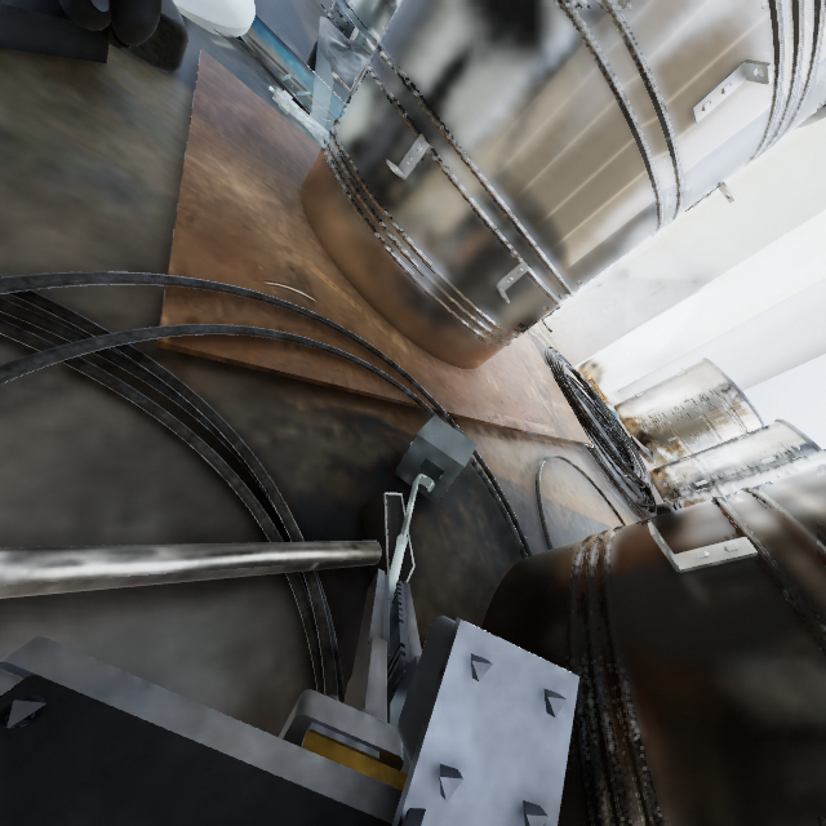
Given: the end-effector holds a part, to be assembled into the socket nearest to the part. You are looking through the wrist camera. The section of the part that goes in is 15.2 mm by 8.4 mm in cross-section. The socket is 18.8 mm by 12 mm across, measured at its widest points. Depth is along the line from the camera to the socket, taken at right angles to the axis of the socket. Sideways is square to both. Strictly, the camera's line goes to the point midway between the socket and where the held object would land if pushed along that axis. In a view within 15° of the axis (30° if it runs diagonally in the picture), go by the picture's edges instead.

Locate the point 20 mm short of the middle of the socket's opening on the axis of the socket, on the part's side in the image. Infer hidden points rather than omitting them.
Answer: (422, 482)
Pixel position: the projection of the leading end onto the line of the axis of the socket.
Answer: (425, 478)
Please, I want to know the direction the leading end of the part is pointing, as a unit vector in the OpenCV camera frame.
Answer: [0.16, -0.43, 0.89]
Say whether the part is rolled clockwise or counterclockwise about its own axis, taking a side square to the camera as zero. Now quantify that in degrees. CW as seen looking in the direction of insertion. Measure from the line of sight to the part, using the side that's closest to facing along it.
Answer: Clockwise, 18.1 degrees
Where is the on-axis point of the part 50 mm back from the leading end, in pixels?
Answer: (415, 527)
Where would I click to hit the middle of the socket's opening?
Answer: (431, 469)
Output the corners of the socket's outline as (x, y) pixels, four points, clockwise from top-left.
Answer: (425, 458), (444, 471), (438, 481), (419, 467)
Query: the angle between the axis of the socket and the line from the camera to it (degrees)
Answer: 37.6 degrees
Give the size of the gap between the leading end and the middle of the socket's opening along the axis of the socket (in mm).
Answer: 13 mm
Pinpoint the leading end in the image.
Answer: (424, 479)
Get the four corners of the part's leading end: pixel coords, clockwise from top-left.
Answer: (420, 472), (434, 479), (429, 486), (415, 479)
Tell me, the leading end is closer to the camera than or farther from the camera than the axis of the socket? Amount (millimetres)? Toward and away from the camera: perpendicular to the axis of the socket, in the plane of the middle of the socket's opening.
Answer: Farther, 2 mm
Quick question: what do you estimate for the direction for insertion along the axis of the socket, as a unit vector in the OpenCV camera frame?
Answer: [0.41, -0.35, 0.84]
